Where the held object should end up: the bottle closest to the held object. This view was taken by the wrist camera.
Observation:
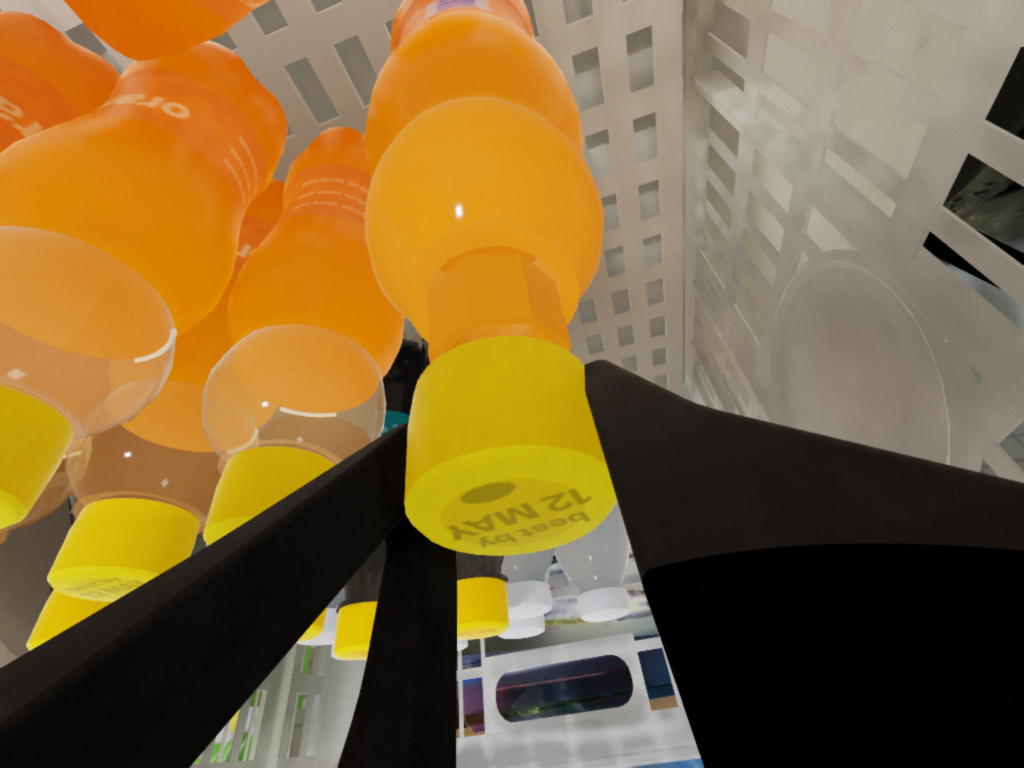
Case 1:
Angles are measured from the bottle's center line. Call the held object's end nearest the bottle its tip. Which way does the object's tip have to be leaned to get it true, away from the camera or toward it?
Toward
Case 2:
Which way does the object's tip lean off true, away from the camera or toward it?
Away
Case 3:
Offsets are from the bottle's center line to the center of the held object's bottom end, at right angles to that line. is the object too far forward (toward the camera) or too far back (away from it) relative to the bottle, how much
too far back, 3 mm
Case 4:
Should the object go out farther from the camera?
No
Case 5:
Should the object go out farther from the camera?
No
